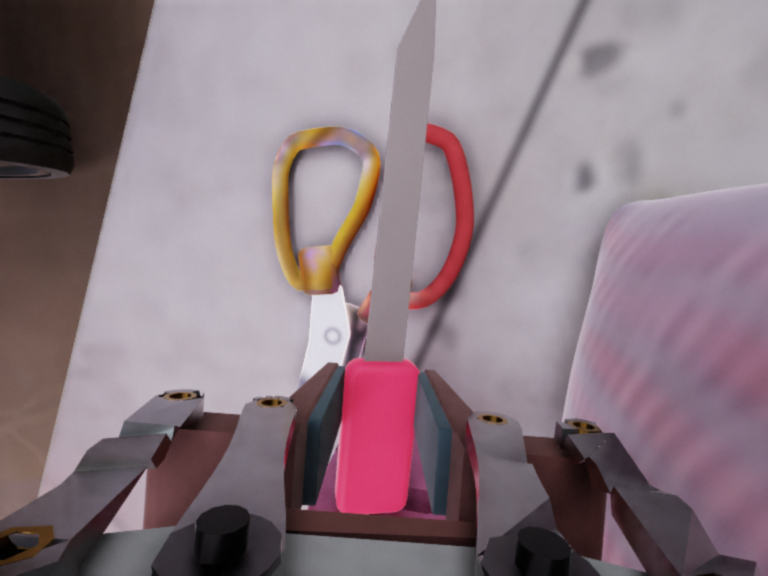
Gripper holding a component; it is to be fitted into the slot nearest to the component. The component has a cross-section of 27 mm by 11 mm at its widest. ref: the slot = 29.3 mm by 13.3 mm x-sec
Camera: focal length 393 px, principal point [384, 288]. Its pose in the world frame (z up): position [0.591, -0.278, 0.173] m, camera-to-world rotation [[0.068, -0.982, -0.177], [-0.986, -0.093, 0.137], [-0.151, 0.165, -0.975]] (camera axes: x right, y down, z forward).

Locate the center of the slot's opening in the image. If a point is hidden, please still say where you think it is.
[398, 496]

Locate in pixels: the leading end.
[369, 506]

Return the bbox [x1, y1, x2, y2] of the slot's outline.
[359, 480, 435, 515]

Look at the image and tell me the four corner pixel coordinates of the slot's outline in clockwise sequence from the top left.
[365, 480], [435, 491], [434, 515], [359, 501]

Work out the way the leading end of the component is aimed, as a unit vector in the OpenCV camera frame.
[-0.09, 0.99, 0.14]

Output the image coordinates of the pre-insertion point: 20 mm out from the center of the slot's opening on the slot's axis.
[402, 451]

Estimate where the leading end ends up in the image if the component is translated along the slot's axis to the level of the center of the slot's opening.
[369, 509]

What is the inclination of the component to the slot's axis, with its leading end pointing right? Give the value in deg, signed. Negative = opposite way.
-1

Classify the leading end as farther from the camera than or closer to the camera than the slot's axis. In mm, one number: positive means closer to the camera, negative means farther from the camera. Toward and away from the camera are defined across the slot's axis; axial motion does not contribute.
9

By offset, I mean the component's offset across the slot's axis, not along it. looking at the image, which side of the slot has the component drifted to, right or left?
left

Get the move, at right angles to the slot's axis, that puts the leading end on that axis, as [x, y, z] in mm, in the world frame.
[-0.1, -9.9, -9.5]

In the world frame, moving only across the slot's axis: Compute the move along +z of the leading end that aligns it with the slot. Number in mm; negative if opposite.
-10

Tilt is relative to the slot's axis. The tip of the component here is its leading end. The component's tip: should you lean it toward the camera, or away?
away

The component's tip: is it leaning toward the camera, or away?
toward

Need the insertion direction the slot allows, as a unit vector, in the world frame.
[-1.00, 0.01, 0.00]

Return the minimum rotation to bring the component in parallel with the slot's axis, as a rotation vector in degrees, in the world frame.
[0, -2, 0]

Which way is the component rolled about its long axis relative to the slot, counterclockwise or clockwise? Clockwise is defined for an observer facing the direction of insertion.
counterclockwise

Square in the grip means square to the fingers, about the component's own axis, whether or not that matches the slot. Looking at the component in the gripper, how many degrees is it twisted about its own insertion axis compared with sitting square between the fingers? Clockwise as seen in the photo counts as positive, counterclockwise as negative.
-13°

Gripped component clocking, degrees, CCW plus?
+13°

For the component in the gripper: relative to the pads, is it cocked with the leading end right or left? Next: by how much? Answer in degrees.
left, 1 degree

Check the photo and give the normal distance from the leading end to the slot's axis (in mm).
14 mm
